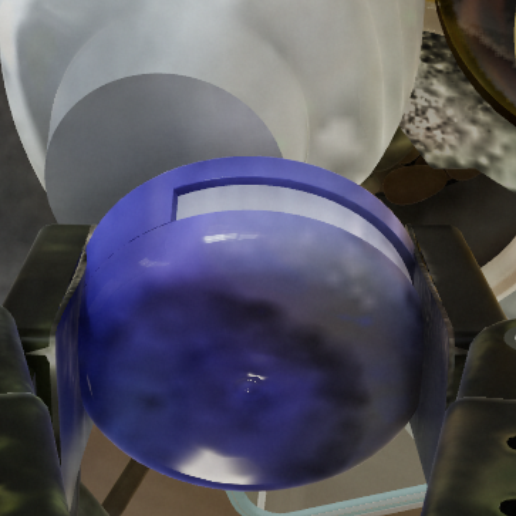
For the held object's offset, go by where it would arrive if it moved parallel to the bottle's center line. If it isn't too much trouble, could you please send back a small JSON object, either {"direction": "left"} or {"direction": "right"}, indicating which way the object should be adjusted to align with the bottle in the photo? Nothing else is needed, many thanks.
{"direction": "left"}
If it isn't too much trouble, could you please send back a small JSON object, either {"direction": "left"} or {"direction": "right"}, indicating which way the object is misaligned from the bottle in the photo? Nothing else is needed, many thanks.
{"direction": "right"}
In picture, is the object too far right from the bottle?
Yes
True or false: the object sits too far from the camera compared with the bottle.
True
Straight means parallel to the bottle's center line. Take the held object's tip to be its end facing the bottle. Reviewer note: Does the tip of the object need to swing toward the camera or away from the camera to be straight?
The tip needs to swing 9° away from the camera.
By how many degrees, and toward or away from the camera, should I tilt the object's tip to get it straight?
9 degrees, away from the camera.
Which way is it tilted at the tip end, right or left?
left
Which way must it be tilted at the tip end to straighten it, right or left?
right
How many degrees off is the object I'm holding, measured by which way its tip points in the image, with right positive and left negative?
-6°
